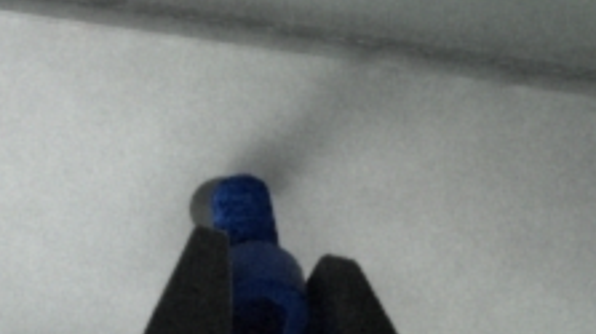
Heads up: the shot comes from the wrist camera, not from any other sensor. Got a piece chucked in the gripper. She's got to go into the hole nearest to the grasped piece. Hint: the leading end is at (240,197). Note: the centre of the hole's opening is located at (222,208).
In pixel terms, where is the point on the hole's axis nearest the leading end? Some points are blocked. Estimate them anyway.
(224,212)
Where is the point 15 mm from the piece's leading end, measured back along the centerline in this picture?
(249,257)
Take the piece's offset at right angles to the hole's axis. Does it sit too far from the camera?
No.
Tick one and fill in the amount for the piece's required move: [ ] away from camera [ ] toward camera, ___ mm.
Away from camera, 1.3 mm
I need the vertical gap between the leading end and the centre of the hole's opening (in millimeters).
2.0
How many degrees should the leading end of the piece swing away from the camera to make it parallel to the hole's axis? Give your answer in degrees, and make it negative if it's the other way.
+11
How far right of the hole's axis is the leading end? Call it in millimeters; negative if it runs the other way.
+2.9
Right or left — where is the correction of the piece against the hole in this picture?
Left
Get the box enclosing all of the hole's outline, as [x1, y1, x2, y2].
[190, 177, 253, 238]
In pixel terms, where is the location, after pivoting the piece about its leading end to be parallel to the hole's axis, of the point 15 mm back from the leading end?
(255,235)
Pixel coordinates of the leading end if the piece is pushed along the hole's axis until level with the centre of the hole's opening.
(238,192)
